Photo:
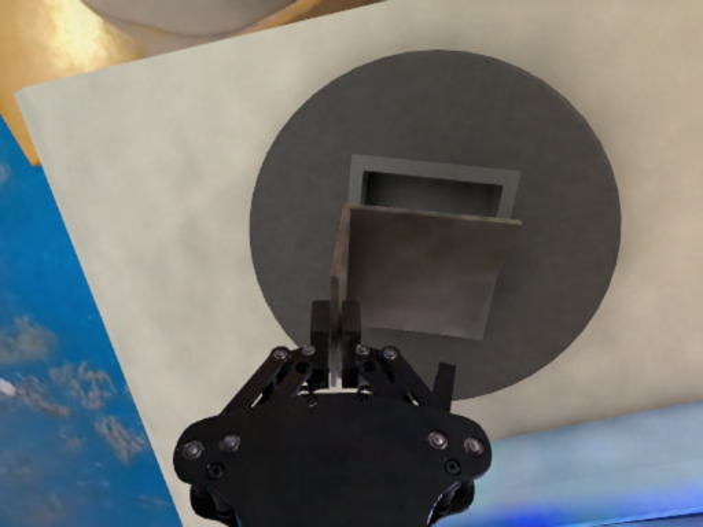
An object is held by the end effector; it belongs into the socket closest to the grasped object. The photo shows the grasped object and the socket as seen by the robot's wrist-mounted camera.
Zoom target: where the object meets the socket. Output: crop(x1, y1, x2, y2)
crop(180, 0, 550, 370)
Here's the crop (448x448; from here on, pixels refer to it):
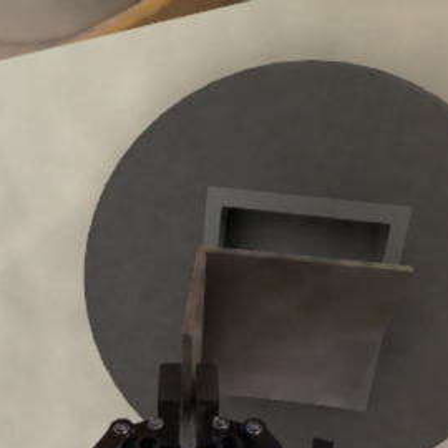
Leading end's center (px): (285, 335)
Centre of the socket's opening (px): (290, 304)
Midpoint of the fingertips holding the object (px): (188, 379)
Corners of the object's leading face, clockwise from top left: (198, 244), (412, 265), (349, 402), (193, 385)
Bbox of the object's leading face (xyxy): [193, 244, 412, 402]
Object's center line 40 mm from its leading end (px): (286, 425)
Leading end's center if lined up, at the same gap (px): (290, 337)
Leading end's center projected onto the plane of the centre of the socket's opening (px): (286, 302)
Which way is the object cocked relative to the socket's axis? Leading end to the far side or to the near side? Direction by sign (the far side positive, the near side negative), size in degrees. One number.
-26.9
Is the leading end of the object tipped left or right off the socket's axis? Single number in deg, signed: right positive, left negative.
-1.5
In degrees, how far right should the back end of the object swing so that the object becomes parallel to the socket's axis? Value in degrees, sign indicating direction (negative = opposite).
-1.5
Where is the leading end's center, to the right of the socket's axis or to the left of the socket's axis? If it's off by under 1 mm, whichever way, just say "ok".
Left
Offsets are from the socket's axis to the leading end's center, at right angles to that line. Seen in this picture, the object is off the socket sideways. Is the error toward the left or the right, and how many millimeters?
Toward the left, 2.0 mm
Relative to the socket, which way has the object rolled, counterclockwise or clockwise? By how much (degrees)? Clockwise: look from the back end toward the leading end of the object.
Clockwise, 1.0°
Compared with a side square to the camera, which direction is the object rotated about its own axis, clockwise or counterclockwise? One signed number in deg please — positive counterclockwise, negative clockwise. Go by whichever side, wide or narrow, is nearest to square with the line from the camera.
-9.3
